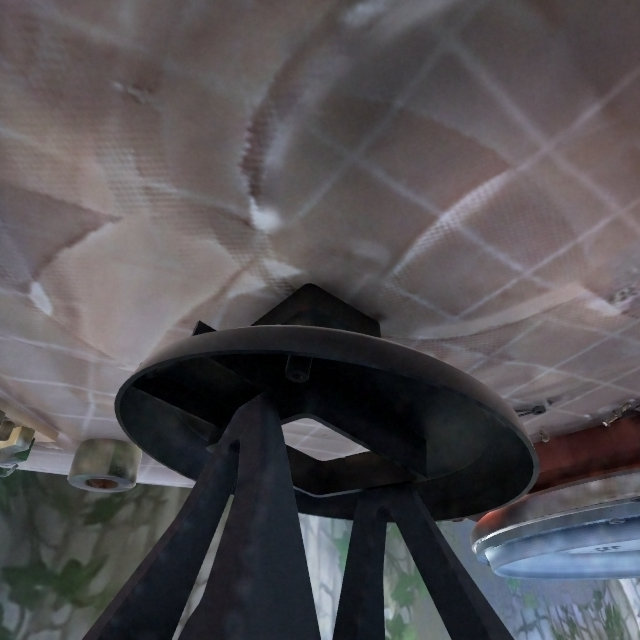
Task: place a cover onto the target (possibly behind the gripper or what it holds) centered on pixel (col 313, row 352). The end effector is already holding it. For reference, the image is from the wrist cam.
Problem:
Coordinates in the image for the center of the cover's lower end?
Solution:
(318, 423)
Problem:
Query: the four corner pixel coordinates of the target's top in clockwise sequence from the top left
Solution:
(238, 356), (309, 305), (387, 349), (316, 388)
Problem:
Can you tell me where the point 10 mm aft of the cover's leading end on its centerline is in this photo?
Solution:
(313, 451)
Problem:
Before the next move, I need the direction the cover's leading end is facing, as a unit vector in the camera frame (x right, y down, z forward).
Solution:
[0.15, -0.78, 0.61]
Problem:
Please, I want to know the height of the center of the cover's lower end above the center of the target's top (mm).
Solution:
42.7 mm
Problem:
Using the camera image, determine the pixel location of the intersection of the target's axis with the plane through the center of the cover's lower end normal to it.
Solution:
(315, 447)
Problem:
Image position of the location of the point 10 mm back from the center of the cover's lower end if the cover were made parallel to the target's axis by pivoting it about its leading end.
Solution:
(318, 452)
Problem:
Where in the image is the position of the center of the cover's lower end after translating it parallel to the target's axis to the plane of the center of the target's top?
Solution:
(314, 322)
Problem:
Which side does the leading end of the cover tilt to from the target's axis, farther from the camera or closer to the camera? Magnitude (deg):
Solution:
Farther, 1°
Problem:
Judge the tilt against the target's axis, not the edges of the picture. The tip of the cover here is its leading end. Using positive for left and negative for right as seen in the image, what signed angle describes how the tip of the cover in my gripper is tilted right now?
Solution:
-10°
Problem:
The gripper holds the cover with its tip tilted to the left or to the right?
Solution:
The tip is tilted to the right.
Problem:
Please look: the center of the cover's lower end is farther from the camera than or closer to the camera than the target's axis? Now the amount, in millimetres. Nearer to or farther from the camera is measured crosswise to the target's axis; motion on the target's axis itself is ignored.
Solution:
Closer, 22.3 mm
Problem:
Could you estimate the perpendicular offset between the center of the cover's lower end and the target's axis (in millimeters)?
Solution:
22.3 mm
